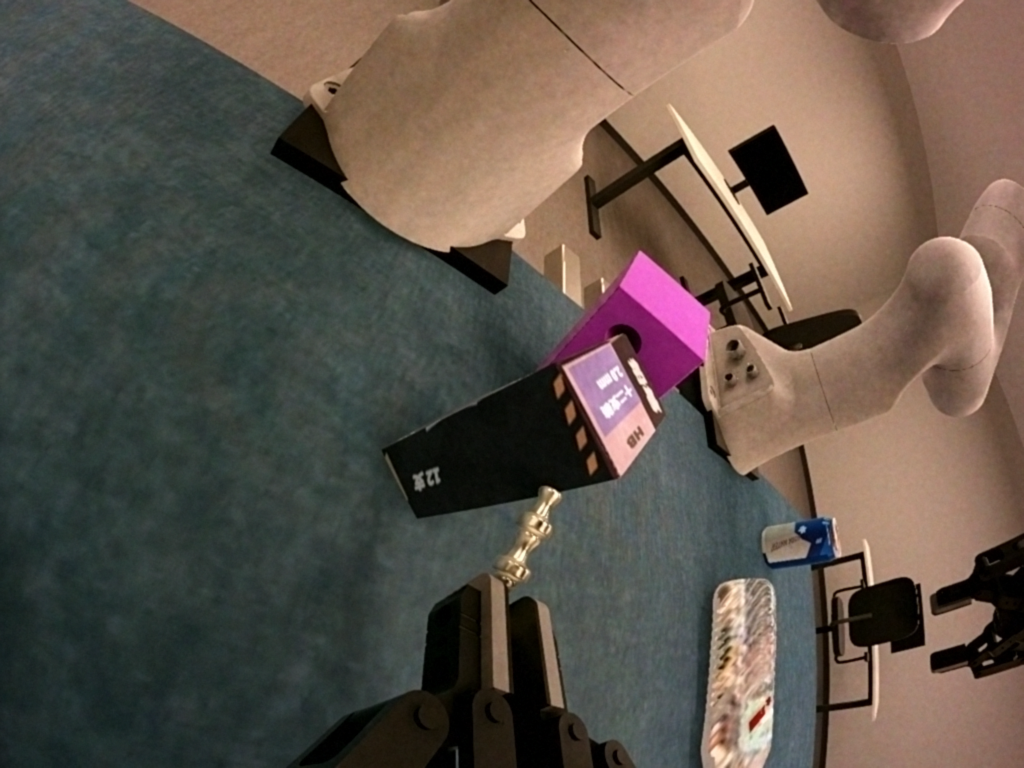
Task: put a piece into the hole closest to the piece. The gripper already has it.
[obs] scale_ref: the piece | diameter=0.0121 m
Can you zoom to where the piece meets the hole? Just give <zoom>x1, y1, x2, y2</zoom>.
<zoom>370, 200, 800, 630</zoom>
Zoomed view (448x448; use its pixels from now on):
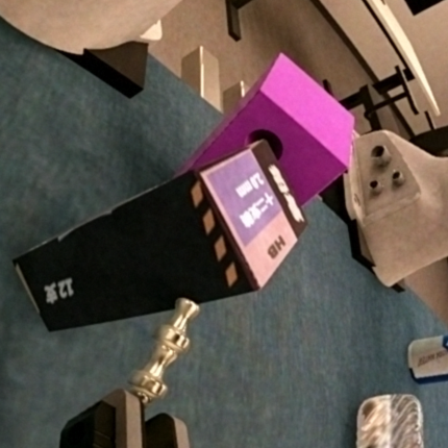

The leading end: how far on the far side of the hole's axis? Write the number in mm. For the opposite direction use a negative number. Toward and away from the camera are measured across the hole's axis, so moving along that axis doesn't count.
6.7

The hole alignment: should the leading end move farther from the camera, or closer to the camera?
closer

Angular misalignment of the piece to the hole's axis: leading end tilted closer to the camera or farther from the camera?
closer

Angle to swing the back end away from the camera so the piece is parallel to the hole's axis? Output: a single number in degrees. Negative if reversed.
-22

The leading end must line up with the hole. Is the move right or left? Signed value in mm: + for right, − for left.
0.0

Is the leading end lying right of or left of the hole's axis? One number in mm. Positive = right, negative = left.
0.0

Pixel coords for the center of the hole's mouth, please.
[263, 147]

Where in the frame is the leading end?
[190, 301]

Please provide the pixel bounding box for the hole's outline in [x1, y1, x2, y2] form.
[244, 129, 282, 164]

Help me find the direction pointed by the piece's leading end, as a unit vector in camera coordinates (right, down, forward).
[0.46, -0.78, 0.43]

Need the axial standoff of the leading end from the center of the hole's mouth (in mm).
90.6

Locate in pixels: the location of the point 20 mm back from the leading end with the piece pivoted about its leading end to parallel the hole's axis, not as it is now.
[165, 350]

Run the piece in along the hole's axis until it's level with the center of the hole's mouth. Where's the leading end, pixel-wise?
[258, 158]

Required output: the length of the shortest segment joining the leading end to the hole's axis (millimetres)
6.7
